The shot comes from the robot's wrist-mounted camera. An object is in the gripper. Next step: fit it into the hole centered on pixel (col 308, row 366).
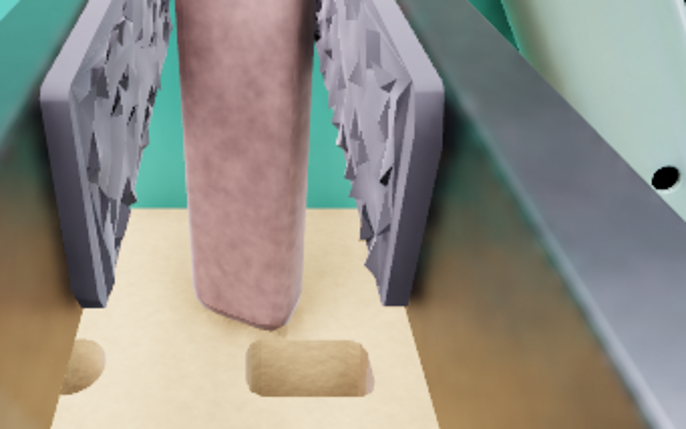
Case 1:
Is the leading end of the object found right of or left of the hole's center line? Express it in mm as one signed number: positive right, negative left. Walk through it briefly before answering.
Leading end at [247, 308], hole at [308, 366]
Gap along the axis ≈ 0.3 mm
Pushed straight in, it lands at [247, 309]
Its miss has a component of 61.2 px left
Scale that way ≈ 6.08 px/mm
Offset = 61.2 / 6.08 = 10.1 mm
So: -10.1
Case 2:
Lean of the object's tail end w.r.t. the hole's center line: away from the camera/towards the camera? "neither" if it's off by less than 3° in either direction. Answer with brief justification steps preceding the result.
If it were straight, the object would be seen about 49° from end-on
It's seen about 49° from end-on
Its tail end leans 49 - 49 = 0°
So: neither
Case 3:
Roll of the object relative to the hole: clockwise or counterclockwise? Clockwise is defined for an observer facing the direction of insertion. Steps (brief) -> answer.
Across its leading end, its midline runs from [208, 294] to [289, 322]
Matched to the hole, that would run from [203, 308] to [291, 308]
So it's rolled about 25° clockwise
So: Clockwise
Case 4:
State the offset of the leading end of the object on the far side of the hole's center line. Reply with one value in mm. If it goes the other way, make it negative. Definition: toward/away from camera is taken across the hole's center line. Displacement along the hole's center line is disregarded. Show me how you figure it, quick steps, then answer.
Leading end at [247, 308], hole at [308, 366]
Gap along the axis ≈ 0.3 mm
Pushed straight in, it lands at [247, 309]
Its miss has a component of 53.9 px away from the camera
Scale that way ≈ 4.74 px/mm
Offset = 53.9 / 4.74 = 11.4 mm
So: 11.4
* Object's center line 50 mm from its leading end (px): [246, 33]
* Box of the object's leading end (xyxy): [196, 278, 298, 342]
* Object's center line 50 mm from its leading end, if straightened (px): [246, 32]
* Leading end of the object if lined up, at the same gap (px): [308, 365]
